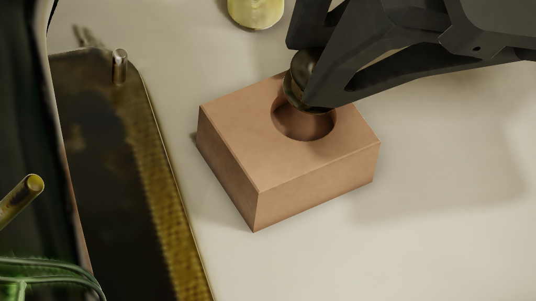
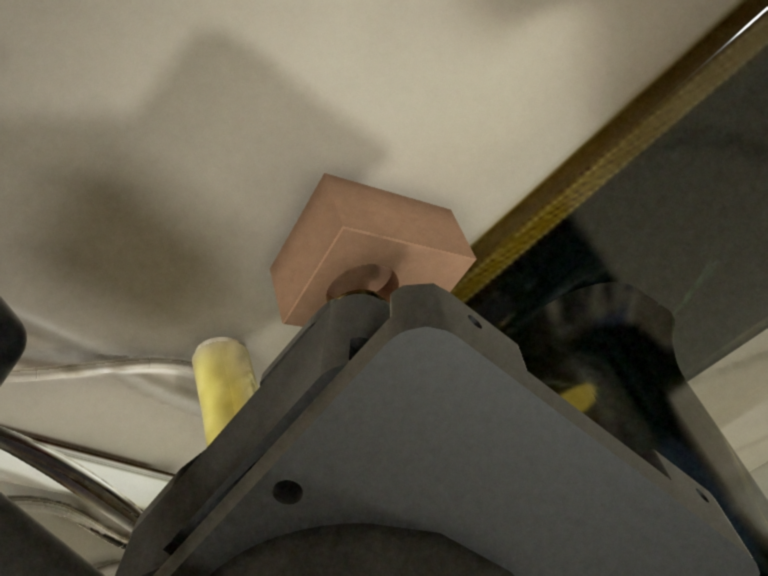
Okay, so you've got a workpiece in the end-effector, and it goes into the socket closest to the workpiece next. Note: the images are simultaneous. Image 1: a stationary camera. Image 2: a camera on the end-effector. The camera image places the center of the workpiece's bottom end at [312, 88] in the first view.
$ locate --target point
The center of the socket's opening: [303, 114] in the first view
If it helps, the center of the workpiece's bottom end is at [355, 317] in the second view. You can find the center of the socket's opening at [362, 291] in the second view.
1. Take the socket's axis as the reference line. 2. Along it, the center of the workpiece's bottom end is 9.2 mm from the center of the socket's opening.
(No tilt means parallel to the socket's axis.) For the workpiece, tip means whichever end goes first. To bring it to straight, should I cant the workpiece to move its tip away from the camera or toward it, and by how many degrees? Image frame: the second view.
Tip toward the camera, 9.6°

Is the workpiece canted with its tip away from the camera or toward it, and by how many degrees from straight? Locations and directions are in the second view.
Tip away from the camera, 9.6°
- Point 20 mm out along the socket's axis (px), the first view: [309, 78]
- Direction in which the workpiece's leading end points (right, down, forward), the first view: [-0.22, 0.49, 0.84]
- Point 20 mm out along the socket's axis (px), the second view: [380, 342]
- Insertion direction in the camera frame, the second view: [-0.27, -0.72, 0.65]
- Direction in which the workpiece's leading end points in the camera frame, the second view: [-0.28, -0.59, 0.76]
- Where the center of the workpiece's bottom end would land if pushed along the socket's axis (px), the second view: [348, 294]
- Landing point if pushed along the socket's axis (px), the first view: [309, 105]

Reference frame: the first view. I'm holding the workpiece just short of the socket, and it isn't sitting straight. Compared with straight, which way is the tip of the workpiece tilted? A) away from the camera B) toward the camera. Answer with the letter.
A

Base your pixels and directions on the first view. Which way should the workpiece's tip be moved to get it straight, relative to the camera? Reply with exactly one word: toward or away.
toward
